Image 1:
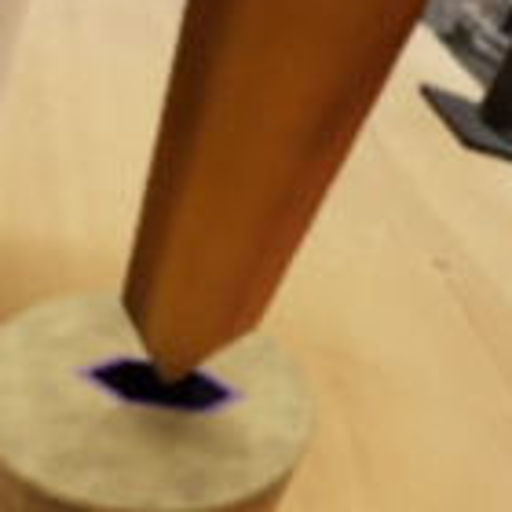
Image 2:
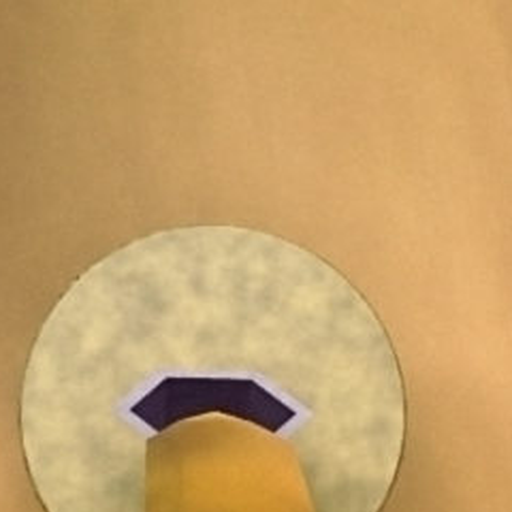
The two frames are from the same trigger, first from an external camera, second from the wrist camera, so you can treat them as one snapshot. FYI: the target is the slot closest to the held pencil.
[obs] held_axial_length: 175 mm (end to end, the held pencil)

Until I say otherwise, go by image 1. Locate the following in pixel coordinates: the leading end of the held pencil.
(166, 383)
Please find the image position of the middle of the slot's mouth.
(163, 384)
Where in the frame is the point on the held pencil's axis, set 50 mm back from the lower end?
(303, 18)
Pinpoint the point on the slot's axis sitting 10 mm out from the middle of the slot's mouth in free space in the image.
(183, 319)
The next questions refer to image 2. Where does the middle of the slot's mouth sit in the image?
(213, 412)
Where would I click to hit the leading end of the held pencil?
(215, 413)
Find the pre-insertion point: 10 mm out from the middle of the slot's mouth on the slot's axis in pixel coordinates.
(216, 392)
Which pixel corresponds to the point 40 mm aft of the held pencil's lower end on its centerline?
(227, 496)
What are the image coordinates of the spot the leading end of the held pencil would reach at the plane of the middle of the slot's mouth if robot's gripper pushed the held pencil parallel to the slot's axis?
(215, 414)
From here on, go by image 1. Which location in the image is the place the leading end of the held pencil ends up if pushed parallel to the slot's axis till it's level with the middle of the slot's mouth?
(165, 386)
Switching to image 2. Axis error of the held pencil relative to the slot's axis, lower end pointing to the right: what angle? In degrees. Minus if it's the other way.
0.3
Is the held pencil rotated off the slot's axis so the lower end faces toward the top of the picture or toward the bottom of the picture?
up
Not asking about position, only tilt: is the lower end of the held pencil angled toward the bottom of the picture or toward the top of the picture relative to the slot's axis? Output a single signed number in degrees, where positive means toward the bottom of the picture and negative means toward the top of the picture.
-18.6
